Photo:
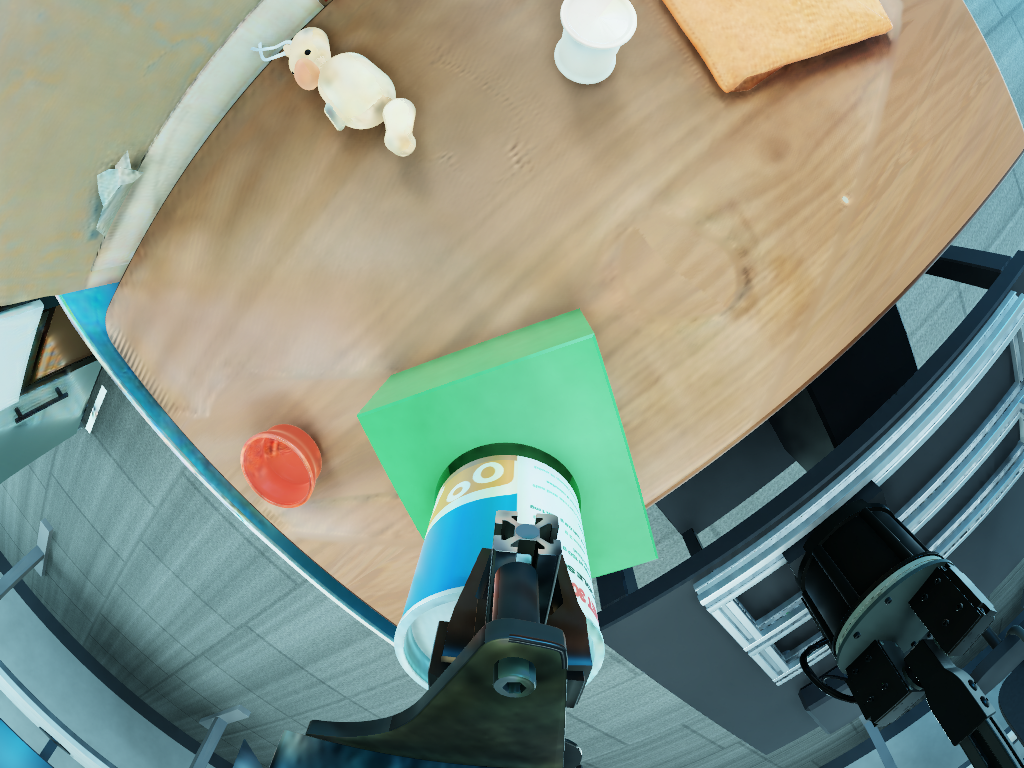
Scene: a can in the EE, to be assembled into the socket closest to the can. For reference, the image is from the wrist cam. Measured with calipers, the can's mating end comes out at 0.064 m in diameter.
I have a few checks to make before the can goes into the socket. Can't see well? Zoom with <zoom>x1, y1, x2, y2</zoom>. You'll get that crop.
<zoom>390, 400, 630, 640</zoom>
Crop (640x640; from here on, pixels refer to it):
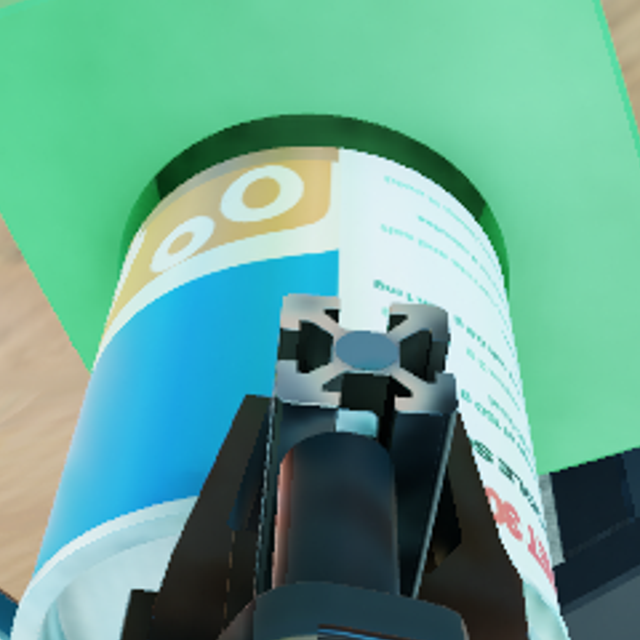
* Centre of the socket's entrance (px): [312, 287]
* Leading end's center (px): [312, 313]
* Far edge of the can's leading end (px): [300, 453]
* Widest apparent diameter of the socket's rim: 391 px
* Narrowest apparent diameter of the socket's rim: 317 px
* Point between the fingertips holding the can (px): [313, 464]
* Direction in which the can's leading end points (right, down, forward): [0.02, -0.33, 0.94]
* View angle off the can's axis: 36°
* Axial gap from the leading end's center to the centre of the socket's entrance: 1 mm
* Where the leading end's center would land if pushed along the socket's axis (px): [312, 308]
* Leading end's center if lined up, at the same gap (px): [312, 293]
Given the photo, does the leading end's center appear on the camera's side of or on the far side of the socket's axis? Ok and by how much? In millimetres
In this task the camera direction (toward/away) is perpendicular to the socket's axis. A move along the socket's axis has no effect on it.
4 mm to the far side
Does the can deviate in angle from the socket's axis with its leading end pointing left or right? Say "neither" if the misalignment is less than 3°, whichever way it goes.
neither
